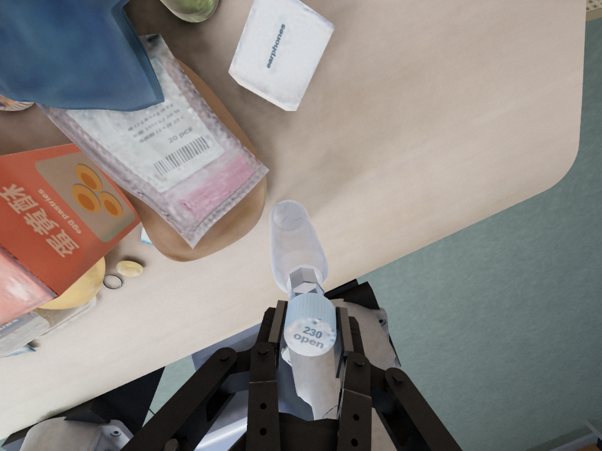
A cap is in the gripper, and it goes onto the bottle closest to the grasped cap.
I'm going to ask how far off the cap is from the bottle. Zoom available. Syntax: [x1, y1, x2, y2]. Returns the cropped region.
[250, 240, 350, 340]
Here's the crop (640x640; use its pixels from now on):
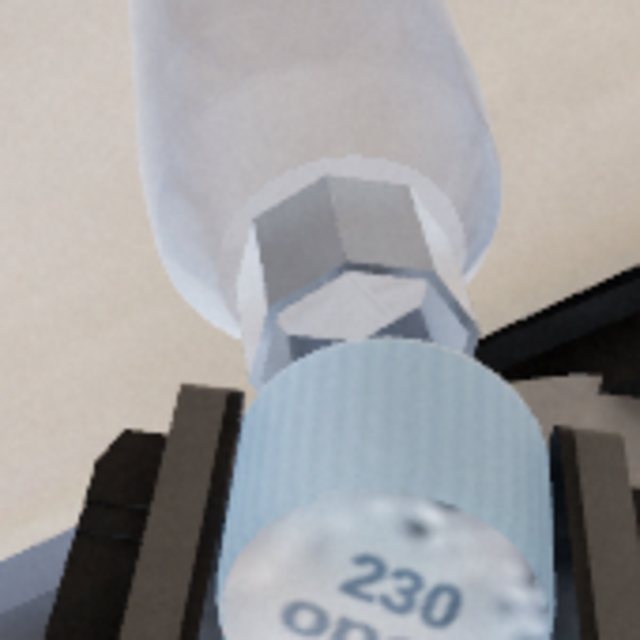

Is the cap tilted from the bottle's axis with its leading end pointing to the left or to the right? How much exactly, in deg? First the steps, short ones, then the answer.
Leading end at (390, 464)
20 mm back along its center line: (384, 604)
If it were straight, that would be at (425, 610)
The difference has a component of 38.2 px to the left
At about 10.36 px/mm, that's 38.2 / 10.36 = 3.7 mm
Its back end leans asin(3.7 / 20) = 11° that way, so its leading end points to the right
So: 11° right

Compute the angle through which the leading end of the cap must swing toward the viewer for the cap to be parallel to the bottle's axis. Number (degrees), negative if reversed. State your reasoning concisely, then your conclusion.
If it were straight, the cap would be seen about 44° from end-on
It's seen about 40° from end-on
Its back end leans 44 - 40 = 4° toward the viewer, so its leading end points away from the viewer
So: 4
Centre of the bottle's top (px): (364, 356)
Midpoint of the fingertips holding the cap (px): (389, 514)
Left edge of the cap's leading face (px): (238, 482)
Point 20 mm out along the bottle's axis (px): (392, 475)
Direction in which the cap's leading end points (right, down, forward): [0.07, -0.36, 0.93]
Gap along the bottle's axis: 21.9 mm
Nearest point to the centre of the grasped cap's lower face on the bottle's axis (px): (395, 487)
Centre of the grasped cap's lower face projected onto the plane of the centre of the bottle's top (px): (360, 334)
